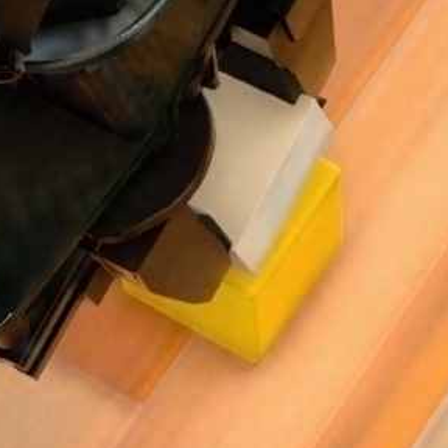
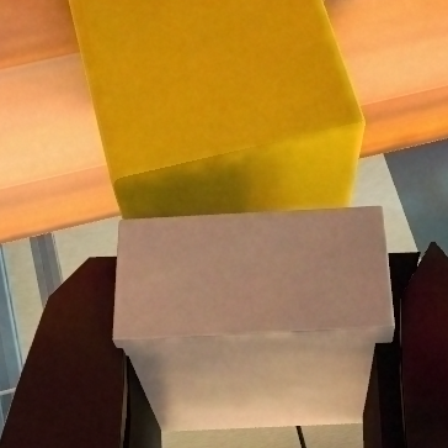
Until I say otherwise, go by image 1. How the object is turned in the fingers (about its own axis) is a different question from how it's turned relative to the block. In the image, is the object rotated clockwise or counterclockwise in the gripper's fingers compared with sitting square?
counterclockwise
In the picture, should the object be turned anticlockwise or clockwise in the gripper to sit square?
clockwise
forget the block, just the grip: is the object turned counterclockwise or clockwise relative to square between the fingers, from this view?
counterclockwise
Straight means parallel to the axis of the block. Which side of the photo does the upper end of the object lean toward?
The left.
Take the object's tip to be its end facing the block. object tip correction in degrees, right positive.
-12.6
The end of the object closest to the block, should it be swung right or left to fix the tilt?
It should be swung left.
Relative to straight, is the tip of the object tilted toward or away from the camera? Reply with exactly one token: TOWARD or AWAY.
AWAY
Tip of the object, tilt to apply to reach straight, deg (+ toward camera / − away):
7.4°
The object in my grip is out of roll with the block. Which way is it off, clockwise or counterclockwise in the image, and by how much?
Counterclockwise, by 2.8°.
